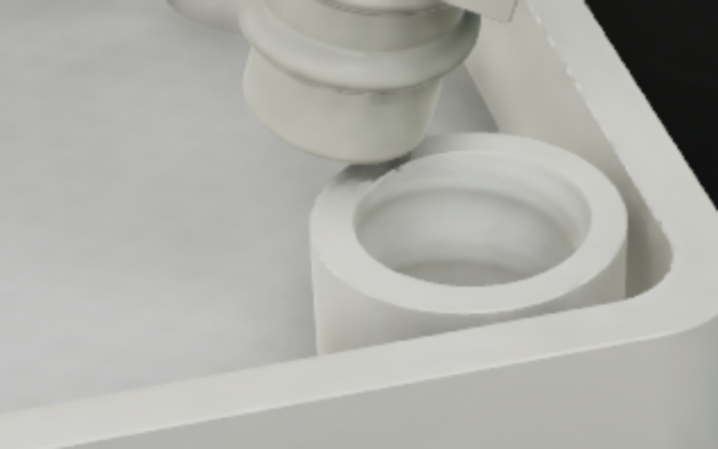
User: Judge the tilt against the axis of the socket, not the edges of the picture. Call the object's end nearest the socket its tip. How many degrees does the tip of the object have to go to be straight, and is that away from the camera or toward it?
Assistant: 4°, toward the camera

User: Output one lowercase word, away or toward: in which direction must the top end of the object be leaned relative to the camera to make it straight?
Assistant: away

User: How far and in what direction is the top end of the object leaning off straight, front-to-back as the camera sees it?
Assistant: 4° toward the camera

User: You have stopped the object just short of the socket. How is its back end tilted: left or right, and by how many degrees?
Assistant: Right, 16°

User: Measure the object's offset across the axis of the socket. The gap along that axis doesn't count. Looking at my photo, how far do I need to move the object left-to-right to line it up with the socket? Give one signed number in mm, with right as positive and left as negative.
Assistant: +14.0 mm

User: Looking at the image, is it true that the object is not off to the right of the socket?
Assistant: Yes

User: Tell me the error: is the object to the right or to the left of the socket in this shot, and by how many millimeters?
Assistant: To the left, 14.0 millimeters

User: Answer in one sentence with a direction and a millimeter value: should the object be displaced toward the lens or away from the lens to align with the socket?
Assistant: It should be displaced 14.1 mm toward the lens.

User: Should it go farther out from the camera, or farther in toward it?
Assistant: Farther in toward the camera, 14.1 mm.

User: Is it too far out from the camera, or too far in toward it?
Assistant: Too far out from the camera, 14.1 mm.
